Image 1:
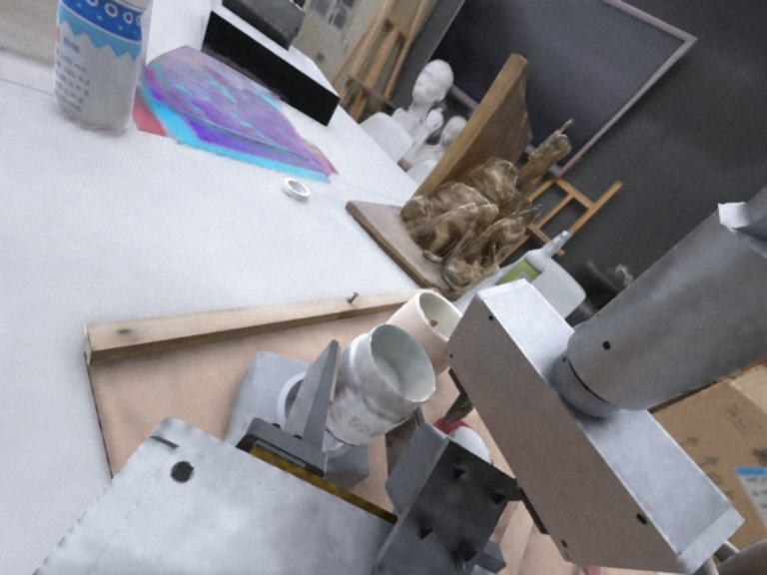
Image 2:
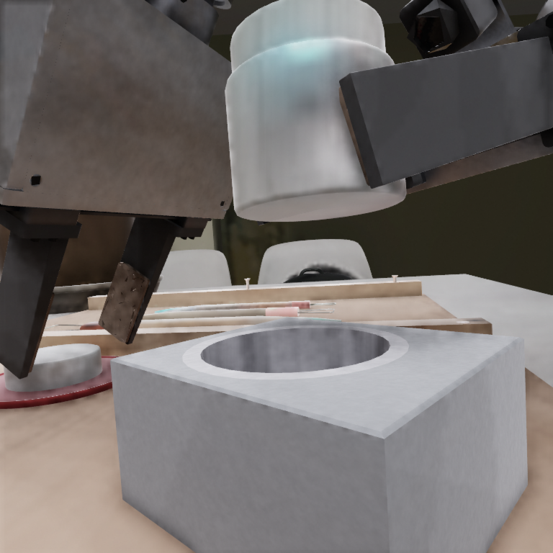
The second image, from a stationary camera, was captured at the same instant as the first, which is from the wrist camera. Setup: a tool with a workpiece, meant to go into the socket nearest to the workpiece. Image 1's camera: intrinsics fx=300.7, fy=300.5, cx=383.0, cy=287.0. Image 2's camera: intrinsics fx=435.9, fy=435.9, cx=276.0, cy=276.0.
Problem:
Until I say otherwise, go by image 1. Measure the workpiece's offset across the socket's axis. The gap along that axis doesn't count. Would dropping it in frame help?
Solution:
No
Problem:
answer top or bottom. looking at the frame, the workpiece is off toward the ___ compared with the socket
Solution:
bottom
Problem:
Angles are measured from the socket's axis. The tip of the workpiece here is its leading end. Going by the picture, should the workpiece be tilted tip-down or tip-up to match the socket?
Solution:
tip-down
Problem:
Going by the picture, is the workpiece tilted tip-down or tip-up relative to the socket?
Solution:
tip-up
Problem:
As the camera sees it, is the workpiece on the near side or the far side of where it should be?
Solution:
the near side
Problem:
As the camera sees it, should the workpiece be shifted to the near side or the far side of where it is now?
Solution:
the far side
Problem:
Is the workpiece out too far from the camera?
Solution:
No
